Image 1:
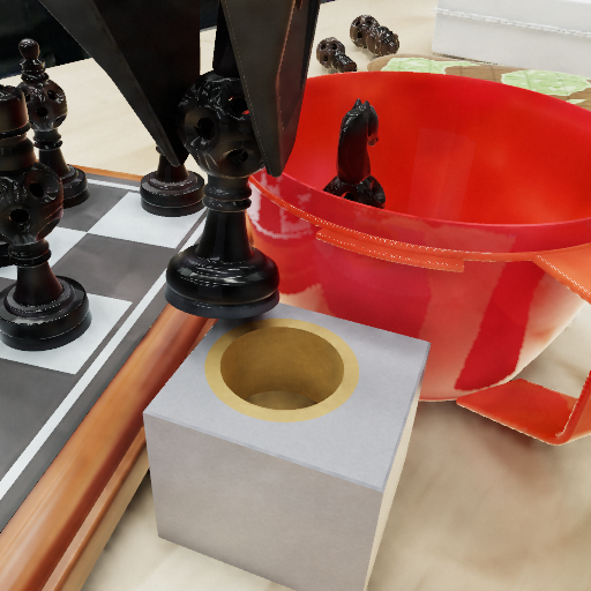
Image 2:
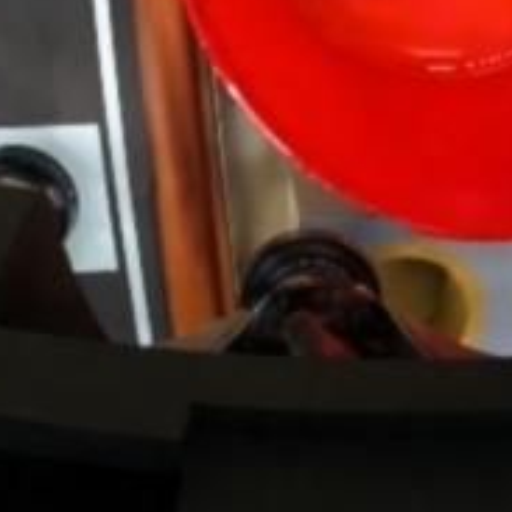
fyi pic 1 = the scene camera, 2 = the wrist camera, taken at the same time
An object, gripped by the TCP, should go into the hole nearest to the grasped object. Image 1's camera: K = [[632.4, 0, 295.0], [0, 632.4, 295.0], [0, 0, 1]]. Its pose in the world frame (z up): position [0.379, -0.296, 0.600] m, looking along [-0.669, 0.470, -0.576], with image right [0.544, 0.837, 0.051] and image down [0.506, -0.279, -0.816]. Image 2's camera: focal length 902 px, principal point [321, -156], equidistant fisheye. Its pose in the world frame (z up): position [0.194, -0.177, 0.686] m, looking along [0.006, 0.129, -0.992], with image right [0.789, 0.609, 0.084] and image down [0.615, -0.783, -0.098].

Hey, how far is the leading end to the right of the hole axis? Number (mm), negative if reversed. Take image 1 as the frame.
-16.0

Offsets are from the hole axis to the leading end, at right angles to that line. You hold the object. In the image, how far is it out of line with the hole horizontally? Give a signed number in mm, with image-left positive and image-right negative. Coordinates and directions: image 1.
+16.0 mm

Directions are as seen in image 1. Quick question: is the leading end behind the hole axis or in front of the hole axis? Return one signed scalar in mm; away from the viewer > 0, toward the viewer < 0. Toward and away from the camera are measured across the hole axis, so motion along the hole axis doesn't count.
+18.1

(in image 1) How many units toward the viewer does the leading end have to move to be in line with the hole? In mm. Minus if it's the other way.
+18.1

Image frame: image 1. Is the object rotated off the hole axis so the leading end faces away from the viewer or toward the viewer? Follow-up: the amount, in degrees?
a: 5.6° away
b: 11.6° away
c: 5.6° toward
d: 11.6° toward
d

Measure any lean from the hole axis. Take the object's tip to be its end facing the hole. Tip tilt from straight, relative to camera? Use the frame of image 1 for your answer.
11.6° toward the camera.
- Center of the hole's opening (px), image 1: [282, 365]
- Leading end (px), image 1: [222, 295]
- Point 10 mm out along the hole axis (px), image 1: [284, 334]
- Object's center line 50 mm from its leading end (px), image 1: [230, 104]
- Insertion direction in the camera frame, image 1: [-0.05, 0.82, 0.58]
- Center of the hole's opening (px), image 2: [401, 318]
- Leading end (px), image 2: [310, 296]
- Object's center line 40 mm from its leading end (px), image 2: [318, 340]
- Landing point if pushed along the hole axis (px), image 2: [307, 281]
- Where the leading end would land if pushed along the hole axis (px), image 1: [223, 321]

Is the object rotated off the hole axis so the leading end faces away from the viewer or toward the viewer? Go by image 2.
Away

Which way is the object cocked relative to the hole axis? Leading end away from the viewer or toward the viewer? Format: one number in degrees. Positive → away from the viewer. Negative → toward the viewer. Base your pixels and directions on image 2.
+11.8

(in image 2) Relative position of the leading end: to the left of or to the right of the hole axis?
Left
